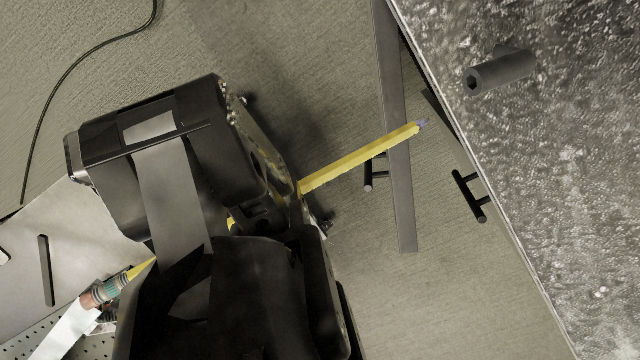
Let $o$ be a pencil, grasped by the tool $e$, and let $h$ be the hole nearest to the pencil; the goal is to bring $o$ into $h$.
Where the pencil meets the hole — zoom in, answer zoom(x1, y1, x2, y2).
zoom(360, 10, 520, 170)
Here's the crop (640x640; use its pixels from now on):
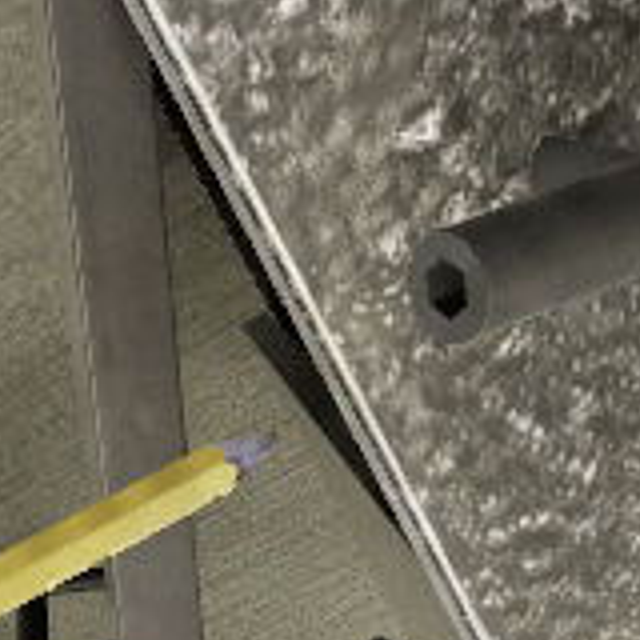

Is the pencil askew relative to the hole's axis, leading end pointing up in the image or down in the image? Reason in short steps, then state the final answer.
Leading end at [275, 438]
30 mm back along its center line: [106, 528]
If it were straight, that would be at [87, 510]
The difference has a component of 22.4 px down in the image
At about 7.38 px/mm, that's 22.4 / 7.38 = 3.0 mm
Its tail end leans asin(3.0 / 30) = 6° that way, so its leading end points up in the image
Final answer: Up

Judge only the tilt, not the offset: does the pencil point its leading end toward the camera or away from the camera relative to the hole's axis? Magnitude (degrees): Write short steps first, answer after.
If it were straight, the pencil would be seen about 60° from end-on
It's seen about 54° from end-on
Its tail end leans 60 - 54 = 6° toward the camera, so its leading end points away from the camera
Final answer: Away, 6 degrees

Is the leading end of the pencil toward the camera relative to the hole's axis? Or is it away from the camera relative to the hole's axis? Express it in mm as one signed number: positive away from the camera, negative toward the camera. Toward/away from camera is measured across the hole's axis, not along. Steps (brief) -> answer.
Leading end at [275, 438], hole at [446, 288]
Gap along the axis ≈ 31.0 mm
Pushed straight in, it lands at [458, 367]
Its miss has a component of 13.1 px away from the camera
Scale that way ≈ 4.78 px/mm
Offset = 13.1 / 4.78 = 2.7 mm
Final answer: 2.7

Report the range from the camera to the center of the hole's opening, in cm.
21.9 cm

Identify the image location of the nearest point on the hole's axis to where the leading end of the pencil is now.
[259, 358]
